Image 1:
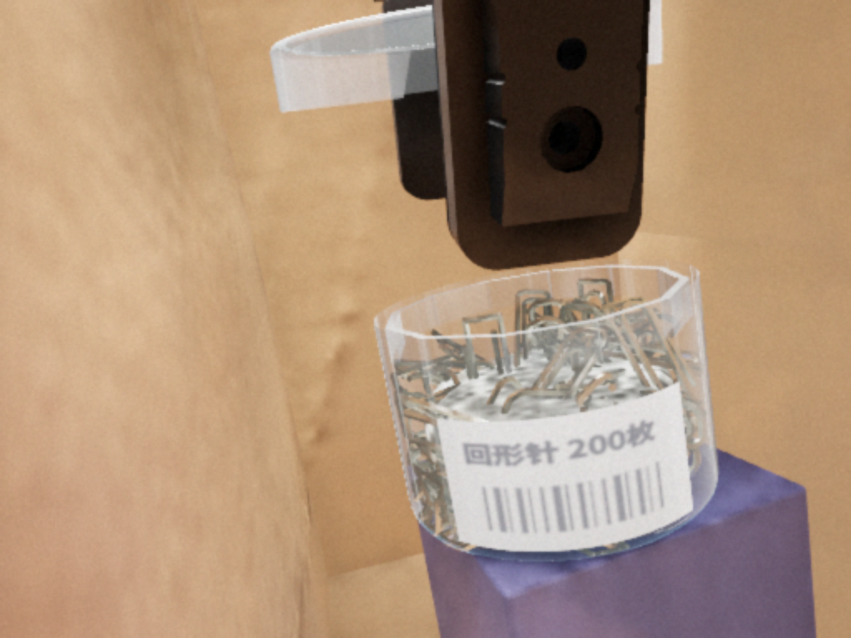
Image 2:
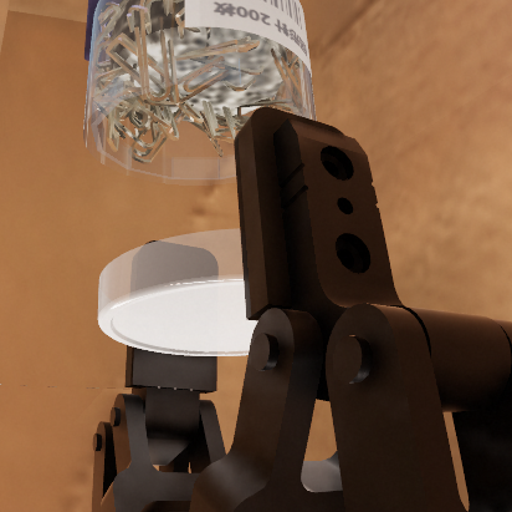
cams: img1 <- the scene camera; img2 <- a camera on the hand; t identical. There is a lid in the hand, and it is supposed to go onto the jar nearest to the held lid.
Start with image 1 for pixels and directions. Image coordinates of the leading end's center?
[466, 88]

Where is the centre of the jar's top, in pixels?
[529, 296]

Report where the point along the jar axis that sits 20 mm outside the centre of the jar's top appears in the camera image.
[512, 178]

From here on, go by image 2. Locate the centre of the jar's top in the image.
[200, 138]

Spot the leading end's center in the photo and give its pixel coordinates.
[235, 285]

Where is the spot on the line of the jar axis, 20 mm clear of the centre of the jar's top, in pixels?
[201, 220]

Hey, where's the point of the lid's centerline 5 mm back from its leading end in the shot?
[236, 308]

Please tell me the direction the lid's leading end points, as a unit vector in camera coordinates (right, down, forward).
[-0.04, -0.90, 0.43]

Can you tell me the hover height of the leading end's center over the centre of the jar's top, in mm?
34.8

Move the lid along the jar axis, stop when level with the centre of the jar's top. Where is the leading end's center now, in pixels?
[230, 137]

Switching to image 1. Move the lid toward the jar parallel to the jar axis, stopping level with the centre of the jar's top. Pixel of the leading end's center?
[500, 306]

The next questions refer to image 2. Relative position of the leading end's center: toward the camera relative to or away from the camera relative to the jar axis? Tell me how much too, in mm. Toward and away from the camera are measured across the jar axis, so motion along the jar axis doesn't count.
0.3 mm toward

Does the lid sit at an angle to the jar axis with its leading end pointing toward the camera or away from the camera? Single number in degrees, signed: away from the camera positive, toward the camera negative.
7

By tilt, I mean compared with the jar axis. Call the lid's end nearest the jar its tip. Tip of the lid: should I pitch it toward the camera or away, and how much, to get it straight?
Toward, 7°

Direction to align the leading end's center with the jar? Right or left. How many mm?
6.9 mm left

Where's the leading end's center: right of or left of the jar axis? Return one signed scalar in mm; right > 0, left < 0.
6.9
